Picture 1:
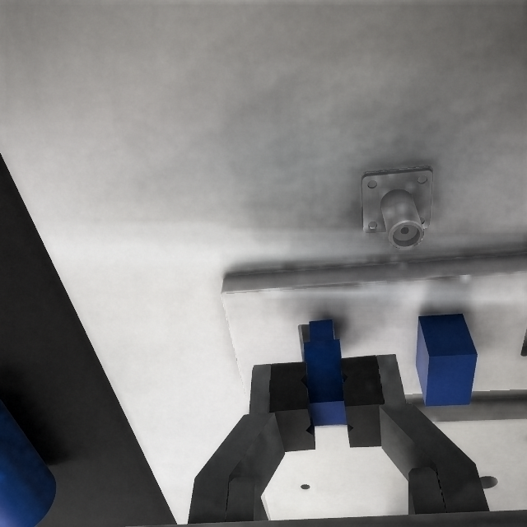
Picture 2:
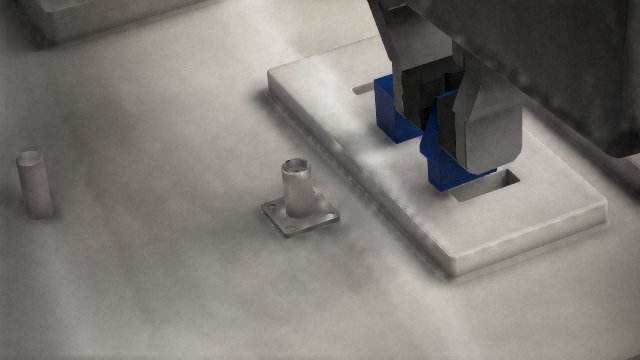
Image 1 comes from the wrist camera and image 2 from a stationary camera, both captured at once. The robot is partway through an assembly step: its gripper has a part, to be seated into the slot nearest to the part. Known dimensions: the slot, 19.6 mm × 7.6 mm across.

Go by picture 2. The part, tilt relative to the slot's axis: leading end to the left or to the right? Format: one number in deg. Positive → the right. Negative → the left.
0
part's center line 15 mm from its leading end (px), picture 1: (326, 382)
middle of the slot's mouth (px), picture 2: (483, 185)
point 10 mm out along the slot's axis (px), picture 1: (313, 372)
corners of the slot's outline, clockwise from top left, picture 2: (446, 189), (506, 167), (521, 180), (460, 202)
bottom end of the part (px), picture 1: (323, 342)
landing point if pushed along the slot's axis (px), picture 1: (323, 336)
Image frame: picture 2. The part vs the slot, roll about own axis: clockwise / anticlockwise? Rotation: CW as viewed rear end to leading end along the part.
anticlockwise
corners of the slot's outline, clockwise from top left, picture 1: (297, 325), (323, 323), (327, 367), (303, 369)
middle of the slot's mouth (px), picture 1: (313, 347)
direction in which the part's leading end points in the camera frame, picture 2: [0.07, 0.83, 0.55]
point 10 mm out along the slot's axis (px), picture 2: (482, 154)
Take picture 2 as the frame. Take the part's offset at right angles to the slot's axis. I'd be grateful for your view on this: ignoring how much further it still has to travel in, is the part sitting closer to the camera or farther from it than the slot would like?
farther
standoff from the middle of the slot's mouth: 2.7 mm
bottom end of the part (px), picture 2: (462, 176)
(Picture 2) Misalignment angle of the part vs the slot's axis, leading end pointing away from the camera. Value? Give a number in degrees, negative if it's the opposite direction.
-1
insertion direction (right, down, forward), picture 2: [0.08, 0.83, 0.56]
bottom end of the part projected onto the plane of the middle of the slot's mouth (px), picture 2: (463, 184)
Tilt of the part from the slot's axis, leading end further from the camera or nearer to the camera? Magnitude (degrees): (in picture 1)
0°
